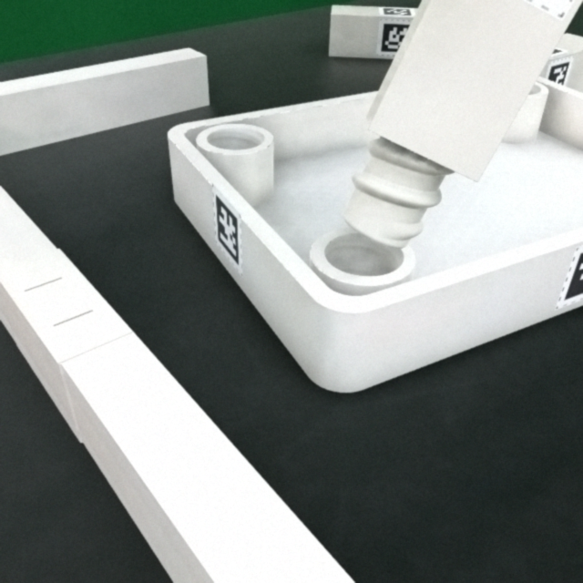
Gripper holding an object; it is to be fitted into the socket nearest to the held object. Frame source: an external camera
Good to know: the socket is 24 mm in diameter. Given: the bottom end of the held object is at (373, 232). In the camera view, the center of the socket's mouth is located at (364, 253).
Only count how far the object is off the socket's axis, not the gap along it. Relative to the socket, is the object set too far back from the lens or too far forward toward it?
Too far forward toward the lens, 12 mm.

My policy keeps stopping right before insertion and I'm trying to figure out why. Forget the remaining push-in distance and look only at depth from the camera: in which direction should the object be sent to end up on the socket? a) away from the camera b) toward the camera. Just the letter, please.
a

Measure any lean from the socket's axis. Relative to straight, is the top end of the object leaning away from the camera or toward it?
It leans 16 degrees away from the camera.

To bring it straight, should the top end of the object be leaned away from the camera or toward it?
Lean it 16 degrees toward the camera.

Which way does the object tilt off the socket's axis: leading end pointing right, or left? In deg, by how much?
Left, 21°

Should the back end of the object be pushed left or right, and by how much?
Left, 21°

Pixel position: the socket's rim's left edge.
(325, 249)

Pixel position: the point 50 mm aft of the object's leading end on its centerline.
(464, 57)

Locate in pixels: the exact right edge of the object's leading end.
(405, 247)

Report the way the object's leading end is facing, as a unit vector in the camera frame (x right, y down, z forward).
[-0.41, 0.83, 0.38]

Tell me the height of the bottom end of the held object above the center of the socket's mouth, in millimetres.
15 mm

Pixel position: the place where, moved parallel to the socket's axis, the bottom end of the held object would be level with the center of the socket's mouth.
(368, 276)

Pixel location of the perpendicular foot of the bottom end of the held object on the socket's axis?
(368, 210)

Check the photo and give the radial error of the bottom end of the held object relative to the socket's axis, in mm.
12 mm
